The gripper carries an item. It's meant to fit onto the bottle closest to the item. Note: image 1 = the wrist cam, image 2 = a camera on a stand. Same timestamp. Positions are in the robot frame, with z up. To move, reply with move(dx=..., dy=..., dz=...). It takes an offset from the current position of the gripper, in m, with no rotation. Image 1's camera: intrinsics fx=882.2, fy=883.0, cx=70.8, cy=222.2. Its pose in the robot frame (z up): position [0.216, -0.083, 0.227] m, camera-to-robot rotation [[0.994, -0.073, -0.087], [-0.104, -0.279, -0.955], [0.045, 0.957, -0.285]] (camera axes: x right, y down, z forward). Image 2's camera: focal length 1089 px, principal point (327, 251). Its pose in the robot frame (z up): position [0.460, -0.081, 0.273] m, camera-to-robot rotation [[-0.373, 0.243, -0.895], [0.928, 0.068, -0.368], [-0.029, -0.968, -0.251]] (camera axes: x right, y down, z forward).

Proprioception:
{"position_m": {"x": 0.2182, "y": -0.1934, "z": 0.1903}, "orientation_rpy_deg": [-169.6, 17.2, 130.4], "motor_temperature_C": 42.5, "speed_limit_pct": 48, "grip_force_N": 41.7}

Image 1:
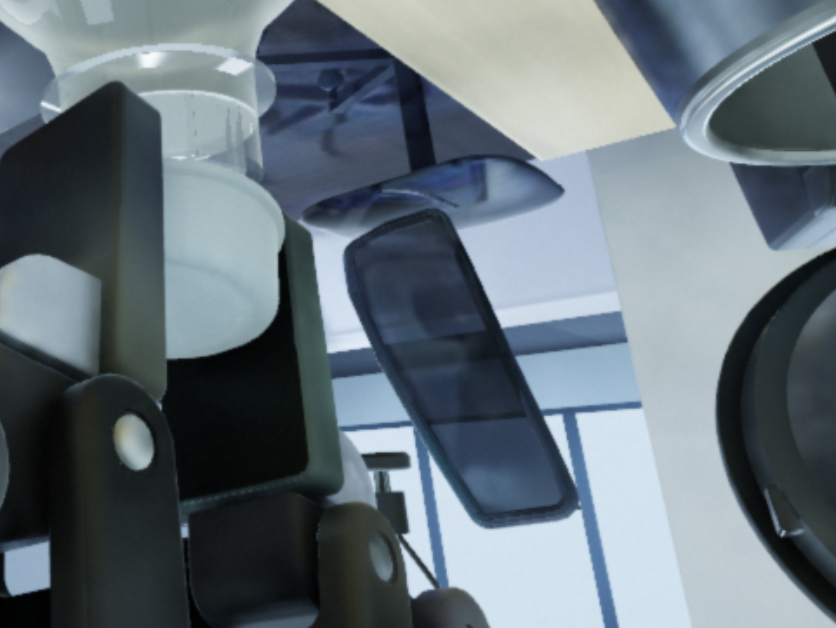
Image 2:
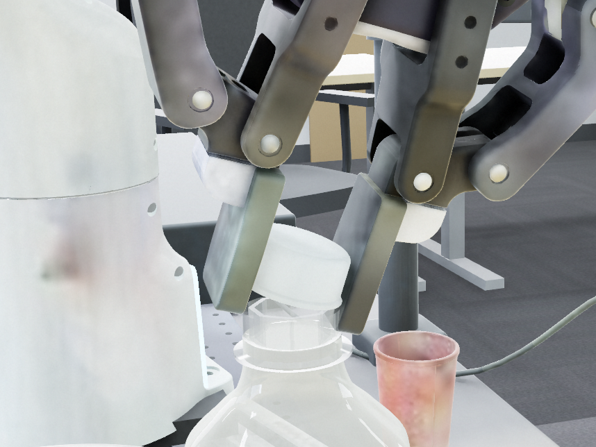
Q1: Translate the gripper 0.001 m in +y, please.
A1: move(dx=0.0000, dy=0.0010, dz=0.0000)
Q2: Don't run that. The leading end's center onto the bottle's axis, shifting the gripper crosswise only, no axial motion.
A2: move(dx=0.0000, dy=0.0008, dz=0.0000)
